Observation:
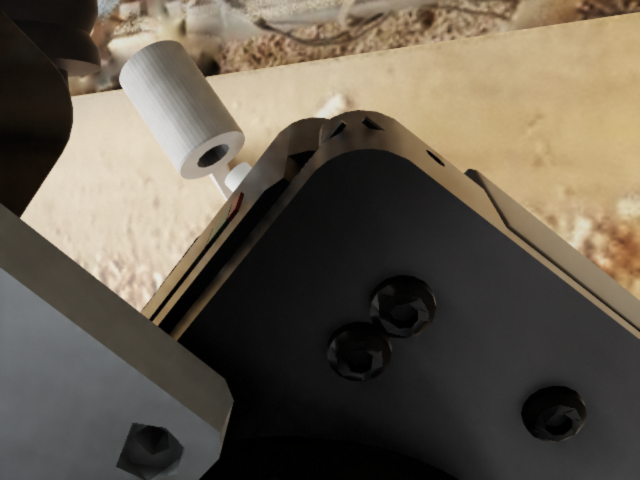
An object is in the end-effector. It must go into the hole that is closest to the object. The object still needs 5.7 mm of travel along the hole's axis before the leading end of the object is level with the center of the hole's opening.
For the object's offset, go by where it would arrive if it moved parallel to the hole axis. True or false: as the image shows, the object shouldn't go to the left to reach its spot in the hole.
False
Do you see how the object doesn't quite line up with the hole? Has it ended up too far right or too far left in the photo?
It's ended up too far right.
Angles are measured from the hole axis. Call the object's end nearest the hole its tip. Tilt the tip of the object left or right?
Right
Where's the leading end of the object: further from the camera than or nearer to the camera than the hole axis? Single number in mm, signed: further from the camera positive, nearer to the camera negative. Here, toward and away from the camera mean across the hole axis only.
+4.4
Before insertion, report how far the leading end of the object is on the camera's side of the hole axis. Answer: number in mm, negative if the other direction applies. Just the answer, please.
-4.4
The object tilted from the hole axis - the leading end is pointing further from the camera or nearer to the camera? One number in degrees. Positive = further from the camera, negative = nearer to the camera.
+1
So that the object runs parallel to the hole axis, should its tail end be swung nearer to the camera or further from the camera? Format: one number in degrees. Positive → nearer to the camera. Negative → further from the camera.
-1
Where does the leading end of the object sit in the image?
(236, 173)
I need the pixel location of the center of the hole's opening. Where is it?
(213, 156)
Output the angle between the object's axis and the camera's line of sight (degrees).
69°
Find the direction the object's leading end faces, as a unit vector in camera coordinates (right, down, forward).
[-0.69, -0.69, 0.21]
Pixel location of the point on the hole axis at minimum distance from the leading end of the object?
(225, 173)
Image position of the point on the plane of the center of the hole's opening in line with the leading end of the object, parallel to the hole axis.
(224, 156)
